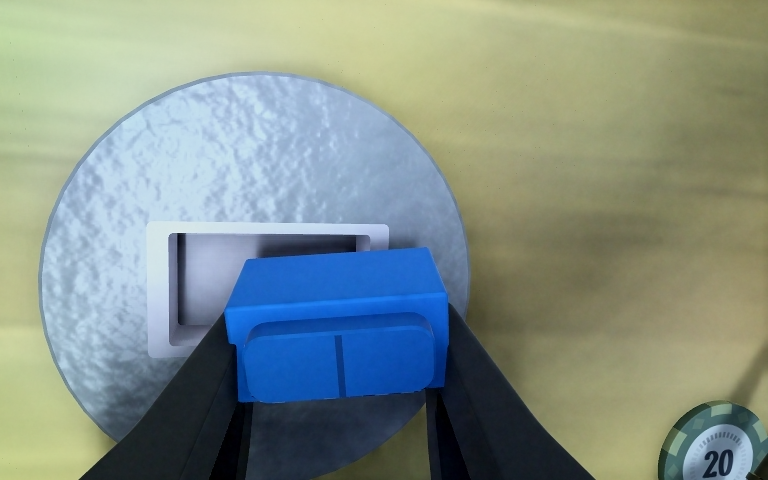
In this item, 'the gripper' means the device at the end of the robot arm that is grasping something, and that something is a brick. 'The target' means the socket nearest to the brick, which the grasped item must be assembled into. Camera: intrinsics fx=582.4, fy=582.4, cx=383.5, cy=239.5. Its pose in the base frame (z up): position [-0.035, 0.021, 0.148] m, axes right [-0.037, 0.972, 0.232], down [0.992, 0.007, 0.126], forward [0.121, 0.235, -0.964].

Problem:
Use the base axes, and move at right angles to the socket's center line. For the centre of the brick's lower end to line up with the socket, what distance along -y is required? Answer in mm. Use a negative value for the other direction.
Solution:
11.3
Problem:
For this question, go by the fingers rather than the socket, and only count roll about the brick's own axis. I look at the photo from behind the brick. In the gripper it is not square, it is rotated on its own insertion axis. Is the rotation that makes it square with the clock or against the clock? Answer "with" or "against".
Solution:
with
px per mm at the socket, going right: 5.4
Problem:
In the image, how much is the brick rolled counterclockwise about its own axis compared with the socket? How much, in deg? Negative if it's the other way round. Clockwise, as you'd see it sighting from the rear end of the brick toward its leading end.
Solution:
6.6
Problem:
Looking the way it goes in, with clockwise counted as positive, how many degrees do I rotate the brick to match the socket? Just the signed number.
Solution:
+6.6
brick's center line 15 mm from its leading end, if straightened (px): (357, 315)
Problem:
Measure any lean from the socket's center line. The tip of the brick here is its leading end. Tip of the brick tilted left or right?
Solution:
Right
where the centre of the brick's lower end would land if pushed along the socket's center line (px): (332, 283)
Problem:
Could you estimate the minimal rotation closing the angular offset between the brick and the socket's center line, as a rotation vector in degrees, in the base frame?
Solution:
[-9, -12, 0]
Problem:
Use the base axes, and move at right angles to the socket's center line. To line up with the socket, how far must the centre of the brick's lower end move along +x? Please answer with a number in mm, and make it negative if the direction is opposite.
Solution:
1.0
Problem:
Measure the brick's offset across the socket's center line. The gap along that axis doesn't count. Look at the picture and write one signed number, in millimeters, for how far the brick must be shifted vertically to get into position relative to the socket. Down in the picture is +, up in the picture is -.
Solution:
+0.6 mm
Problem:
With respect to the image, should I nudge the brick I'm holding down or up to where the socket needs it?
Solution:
down
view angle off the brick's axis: 24.5 deg
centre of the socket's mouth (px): (272, 289)
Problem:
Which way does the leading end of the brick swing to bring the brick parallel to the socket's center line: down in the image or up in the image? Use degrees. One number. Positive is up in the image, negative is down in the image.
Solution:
-11.7
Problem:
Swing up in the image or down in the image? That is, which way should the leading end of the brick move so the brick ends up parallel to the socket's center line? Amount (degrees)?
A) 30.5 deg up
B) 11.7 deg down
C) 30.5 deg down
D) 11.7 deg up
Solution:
B
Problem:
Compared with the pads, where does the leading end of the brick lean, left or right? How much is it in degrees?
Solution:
0.1 deg right
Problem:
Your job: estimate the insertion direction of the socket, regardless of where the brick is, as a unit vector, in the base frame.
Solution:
[0.00, 0.00, -1.00]
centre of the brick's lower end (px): (341, 294)
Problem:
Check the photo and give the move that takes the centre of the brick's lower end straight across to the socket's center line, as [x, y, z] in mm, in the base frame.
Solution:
[1.0, -11.3, 0.0]
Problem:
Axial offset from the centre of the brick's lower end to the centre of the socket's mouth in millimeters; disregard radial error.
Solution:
Hard to tell when looking along the axis: about 3 to 15 mm. A side view would help.
